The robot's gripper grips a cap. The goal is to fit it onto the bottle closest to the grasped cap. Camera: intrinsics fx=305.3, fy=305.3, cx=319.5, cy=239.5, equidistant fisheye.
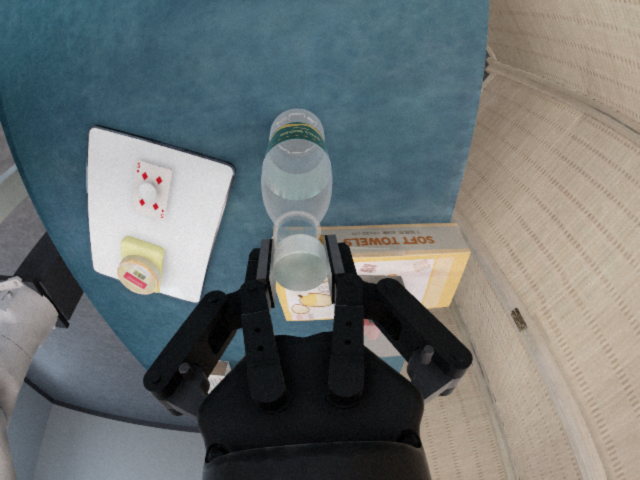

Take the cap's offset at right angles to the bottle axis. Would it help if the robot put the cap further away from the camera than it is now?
No
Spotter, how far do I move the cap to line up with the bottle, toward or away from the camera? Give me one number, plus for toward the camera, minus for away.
+1.8 mm
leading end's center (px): (300, 254)
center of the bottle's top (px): (297, 248)
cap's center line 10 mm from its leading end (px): (300, 265)
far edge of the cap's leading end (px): (300, 272)
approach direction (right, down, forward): [-0.07, -0.63, 0.77]
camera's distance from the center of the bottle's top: 18.4 cm
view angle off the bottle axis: 41°
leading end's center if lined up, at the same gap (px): (297, 252)
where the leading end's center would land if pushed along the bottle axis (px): (299, 251)
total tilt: 1°
